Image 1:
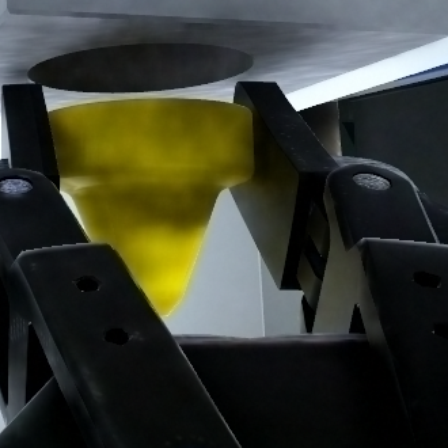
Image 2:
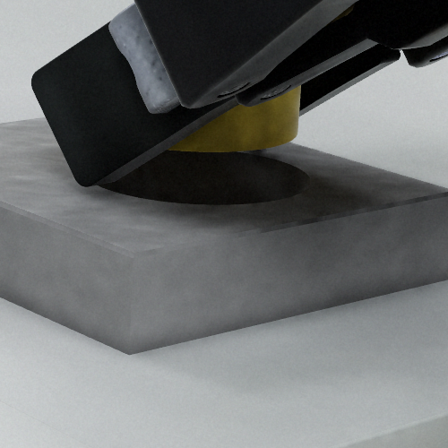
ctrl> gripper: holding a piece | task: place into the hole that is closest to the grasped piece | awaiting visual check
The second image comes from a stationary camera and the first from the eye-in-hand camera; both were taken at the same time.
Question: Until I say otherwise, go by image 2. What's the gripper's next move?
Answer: Shift the piece 1.9 mm right and 0.7 mm towards the camera. Then slide it straight in.
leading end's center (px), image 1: [141, 117]
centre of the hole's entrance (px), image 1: [138, 71]
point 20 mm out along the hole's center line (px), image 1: [143, 182]
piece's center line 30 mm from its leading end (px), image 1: [147, 285]
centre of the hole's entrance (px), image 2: [196, 174]
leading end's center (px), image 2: [187, 127]
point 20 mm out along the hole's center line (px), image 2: [201, 61]
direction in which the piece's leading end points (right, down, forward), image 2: [-0.05, 0.98, 0.20]
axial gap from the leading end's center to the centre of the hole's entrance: 8.2 mm
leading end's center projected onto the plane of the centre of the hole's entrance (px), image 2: [185, 173]
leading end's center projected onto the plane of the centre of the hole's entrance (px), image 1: [139, 73]
